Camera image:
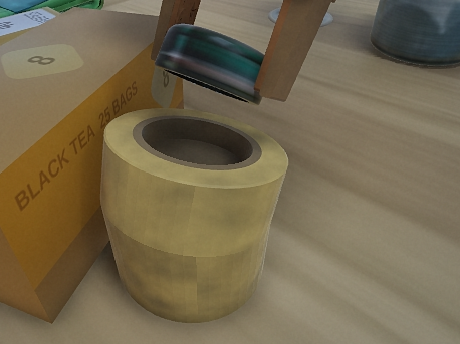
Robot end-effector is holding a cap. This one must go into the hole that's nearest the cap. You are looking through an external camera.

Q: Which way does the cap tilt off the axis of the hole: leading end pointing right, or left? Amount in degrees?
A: Left, 11°
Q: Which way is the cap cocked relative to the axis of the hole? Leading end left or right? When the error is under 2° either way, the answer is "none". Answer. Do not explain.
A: Left
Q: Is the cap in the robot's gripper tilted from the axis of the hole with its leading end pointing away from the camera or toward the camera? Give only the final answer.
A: Toward
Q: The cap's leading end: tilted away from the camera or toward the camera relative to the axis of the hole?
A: Toward
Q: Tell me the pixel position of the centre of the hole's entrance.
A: (197, 139)
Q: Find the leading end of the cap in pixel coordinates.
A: (206, 86)
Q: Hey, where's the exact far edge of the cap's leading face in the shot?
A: (203, 87)
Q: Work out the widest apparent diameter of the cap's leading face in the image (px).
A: 113 px
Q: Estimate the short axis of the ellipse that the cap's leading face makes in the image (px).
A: 5 px
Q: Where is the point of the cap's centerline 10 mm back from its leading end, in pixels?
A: (216, 60)
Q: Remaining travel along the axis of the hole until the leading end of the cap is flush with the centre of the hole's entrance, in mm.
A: 21.0 mm
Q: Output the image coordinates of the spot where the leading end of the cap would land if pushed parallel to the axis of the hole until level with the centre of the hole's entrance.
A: (197, 138)
